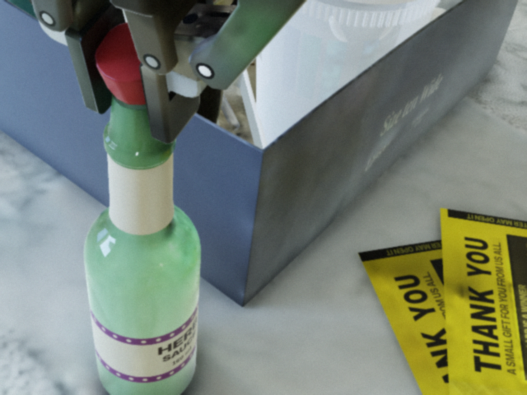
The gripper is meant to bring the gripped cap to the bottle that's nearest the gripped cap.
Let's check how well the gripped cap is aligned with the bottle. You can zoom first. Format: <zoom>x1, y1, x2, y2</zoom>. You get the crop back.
<zoom>60, 0, 190, 130</zoom>
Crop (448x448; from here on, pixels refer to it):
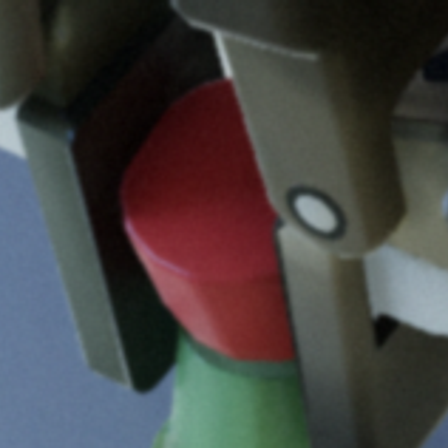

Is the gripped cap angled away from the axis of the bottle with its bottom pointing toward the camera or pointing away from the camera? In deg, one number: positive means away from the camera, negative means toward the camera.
19

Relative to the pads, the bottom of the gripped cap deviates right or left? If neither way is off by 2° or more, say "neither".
neither

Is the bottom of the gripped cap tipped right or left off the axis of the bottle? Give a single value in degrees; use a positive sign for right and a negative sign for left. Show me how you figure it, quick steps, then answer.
Bottom at (281, 260)
10 mm back along its center line: (256, 202)
If it were straight, that would be at (279, 174)
The difference has a component of 23.7 px left
At about 10.79 px/mm, that's 23.7 / 10.79 = 2.2 mm
Its upper end leans asin(2.2 / 10) = 13° that way, so its bottom points right
Answer: 13

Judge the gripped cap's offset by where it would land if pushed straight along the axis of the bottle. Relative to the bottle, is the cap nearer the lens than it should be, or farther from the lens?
Farther

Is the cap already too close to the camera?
No
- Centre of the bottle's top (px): (270, 321)
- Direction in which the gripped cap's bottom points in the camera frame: [0.09, 0.40, 0.91]
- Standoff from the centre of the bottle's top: 6.2 mm
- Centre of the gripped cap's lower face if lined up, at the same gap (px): (269, 270)
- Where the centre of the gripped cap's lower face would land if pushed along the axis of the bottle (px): (283, 311)
